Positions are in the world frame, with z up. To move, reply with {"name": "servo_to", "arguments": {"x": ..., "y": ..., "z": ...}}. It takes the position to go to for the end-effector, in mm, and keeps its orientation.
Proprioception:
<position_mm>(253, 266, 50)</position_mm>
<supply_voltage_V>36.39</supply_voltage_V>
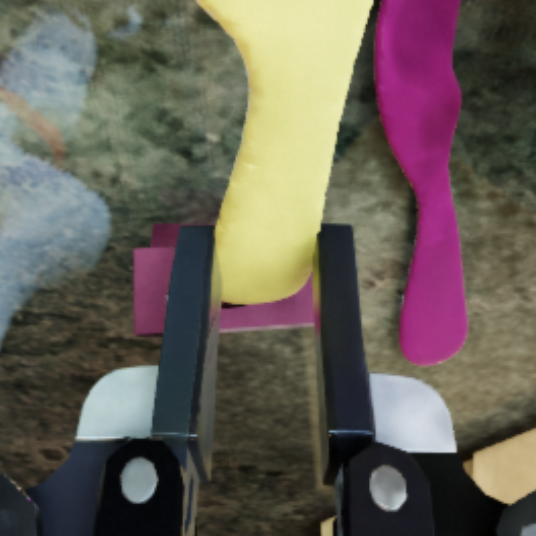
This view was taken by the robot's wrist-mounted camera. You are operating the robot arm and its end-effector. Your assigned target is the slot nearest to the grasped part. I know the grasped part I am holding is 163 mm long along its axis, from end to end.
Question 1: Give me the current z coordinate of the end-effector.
50 mm
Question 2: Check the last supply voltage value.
36.39 V
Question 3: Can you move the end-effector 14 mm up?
{"name": "servo_to", "arguments": {"x": 253, "y": 266, "z": 64}}
